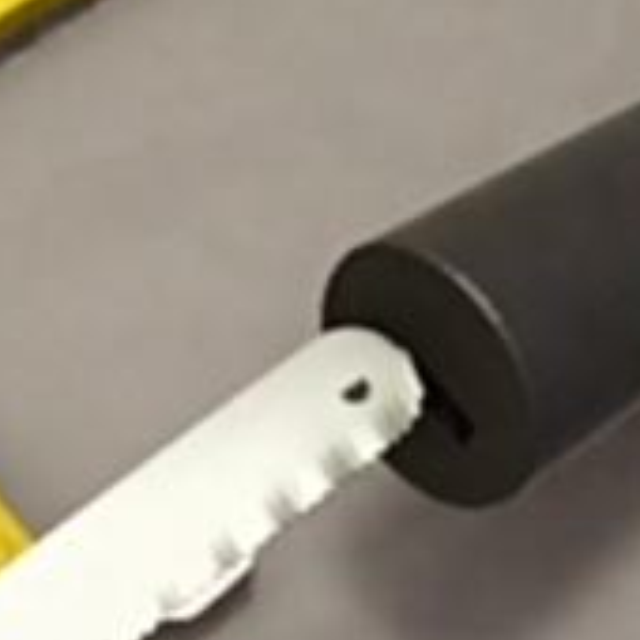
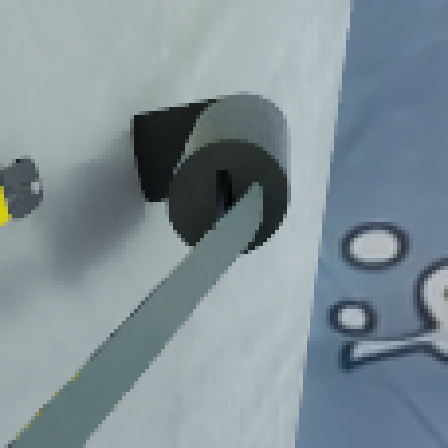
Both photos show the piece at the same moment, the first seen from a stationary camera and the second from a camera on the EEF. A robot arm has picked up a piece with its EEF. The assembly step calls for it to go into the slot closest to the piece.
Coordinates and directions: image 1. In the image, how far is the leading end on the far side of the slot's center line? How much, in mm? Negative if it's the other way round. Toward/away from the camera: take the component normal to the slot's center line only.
-7.6
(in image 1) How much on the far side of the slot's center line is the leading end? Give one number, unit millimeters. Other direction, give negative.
-7.6
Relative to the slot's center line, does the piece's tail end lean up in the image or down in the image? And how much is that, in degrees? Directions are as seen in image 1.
Down, 5 degrees
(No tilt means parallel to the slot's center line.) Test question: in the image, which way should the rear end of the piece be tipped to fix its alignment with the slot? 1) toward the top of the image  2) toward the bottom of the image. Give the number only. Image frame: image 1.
1
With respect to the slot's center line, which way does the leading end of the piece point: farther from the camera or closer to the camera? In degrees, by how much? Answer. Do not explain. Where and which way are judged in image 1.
Closer, 14 degrees
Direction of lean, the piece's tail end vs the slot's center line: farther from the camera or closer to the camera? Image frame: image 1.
Farther
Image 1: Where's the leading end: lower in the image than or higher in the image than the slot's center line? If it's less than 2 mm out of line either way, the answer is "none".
Higher
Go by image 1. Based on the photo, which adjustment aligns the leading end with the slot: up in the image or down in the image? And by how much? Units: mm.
Down, 2.8 mm
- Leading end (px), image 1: (405, 353)
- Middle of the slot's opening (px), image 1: (420, 380)
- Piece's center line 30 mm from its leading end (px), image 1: (136, 556)
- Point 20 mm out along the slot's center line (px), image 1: (263, 478)
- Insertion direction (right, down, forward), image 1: [0.70, -0.46, 0.55]
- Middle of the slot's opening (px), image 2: (226, 201)
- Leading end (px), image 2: (261, 202)
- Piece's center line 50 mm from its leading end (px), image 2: (184, 291)
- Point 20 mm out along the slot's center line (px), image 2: (220, 228)
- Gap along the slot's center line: 5.4 mm
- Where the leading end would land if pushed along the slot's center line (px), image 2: (262, 195)
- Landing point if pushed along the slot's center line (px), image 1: (446, 329)
